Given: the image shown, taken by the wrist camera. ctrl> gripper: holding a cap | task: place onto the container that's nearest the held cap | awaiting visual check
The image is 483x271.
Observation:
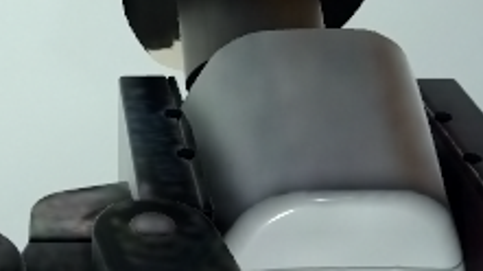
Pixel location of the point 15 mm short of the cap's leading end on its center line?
[315, 262]
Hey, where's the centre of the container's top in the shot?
[258, 81]
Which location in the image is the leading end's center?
[293, 158]
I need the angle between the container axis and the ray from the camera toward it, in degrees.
65 degrees
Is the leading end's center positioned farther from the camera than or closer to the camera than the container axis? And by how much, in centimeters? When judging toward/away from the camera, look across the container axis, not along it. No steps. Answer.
farther, 0.6 cm
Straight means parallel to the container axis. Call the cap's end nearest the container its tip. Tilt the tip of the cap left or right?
Right
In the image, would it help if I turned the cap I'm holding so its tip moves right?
Yes
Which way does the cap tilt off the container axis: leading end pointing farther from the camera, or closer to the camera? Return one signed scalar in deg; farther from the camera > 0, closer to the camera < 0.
16
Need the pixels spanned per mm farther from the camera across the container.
3.5
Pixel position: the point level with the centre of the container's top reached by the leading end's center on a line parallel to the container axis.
[284, 99]
